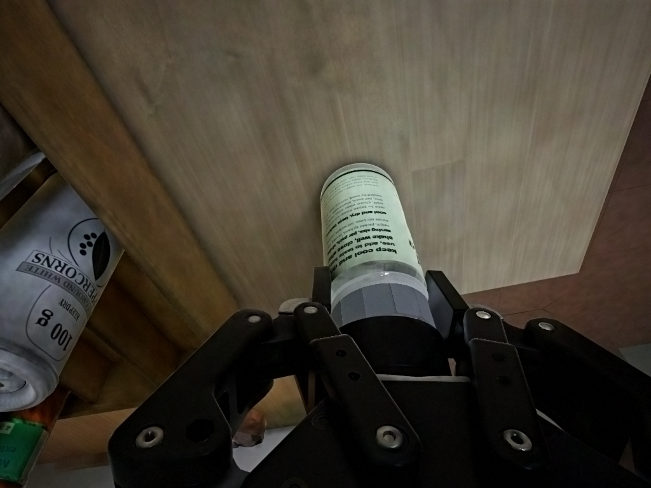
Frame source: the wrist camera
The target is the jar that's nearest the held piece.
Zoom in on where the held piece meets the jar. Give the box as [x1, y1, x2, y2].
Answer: [290, 230, 520, 460]
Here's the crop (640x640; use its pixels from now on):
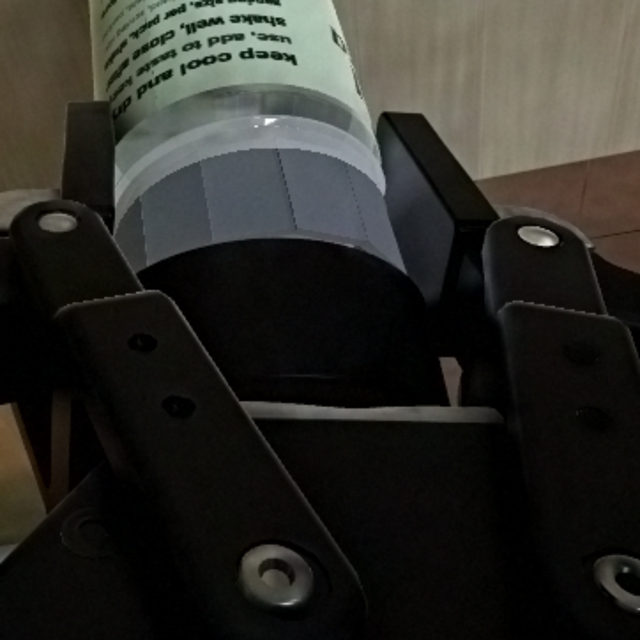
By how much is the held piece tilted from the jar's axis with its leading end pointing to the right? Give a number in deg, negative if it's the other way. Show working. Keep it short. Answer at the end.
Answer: Leading end at (257, 332)
10 mm back along its center line: (264, 397)
If it were straight, that would be at (269, 396)
The difference has a component of 4.7 px to the left
At about 7.22 px/mm, that's 4.7 / 7.22 = 0.7 mm
Its back end leans asin(0.7 / 10) = 4° that way, so its leading end points to the right
=> 4
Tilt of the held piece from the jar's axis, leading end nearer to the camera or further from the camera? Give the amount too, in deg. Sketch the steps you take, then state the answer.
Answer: If it were straight, the held piece would be seen about 60° from end-on
It's seen about 61° from end-on
Its back end leans 61 - 60 = 1° further from the camera, so its leading end points nearer to the camera
=> Nearer, 1°
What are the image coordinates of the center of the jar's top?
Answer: (265, 316)
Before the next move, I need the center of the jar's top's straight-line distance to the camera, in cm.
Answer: 15.8 cm
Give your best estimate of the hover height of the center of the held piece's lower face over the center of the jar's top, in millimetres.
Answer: 2.6 mm
